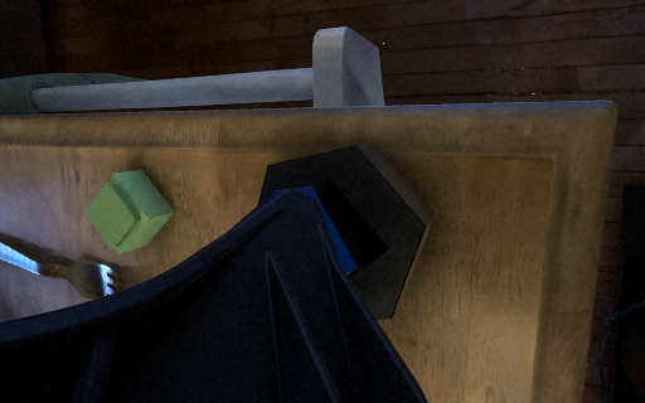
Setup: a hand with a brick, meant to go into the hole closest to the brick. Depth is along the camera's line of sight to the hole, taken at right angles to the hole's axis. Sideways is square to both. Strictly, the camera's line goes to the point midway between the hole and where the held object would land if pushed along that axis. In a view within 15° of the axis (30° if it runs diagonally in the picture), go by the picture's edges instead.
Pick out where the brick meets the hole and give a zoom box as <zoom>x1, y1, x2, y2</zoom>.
<zoom>200, 120, 440, 360</zoom>
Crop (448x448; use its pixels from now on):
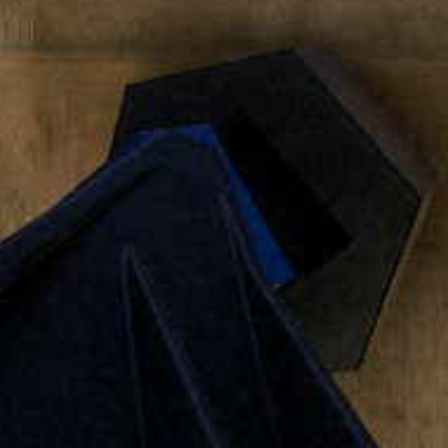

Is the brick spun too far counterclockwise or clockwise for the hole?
Clockwise

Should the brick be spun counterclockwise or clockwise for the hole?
Counterclockwise

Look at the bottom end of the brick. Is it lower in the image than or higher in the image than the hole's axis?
higher

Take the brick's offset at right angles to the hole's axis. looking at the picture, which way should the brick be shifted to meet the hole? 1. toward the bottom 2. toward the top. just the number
1

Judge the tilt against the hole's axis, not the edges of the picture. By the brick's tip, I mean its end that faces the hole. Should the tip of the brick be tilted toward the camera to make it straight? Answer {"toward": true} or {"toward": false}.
{"toward": false}

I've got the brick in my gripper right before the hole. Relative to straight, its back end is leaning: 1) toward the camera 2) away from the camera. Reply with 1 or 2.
2

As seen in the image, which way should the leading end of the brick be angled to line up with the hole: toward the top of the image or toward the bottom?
top

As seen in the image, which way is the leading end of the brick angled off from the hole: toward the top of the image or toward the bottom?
bottom

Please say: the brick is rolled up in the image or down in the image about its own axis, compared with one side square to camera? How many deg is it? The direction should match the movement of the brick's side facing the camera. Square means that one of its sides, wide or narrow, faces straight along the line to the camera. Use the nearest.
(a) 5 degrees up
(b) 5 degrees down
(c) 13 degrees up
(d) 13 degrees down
c
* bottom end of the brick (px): x=192, y=237
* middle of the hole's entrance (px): x=236, y=223
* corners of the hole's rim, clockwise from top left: x=133, y=208, x=241, y=106, x=353, y=240, x=232, y=334
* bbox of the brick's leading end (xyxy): [105, 122, 295, 345]
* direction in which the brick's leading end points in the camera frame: [0.56, -0.10, 0.82]
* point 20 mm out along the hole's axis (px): x=197, y=248
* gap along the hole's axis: 21.2 mm
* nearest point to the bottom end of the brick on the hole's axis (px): x=195, y=250
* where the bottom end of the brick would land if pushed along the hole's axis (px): x=234, y=212
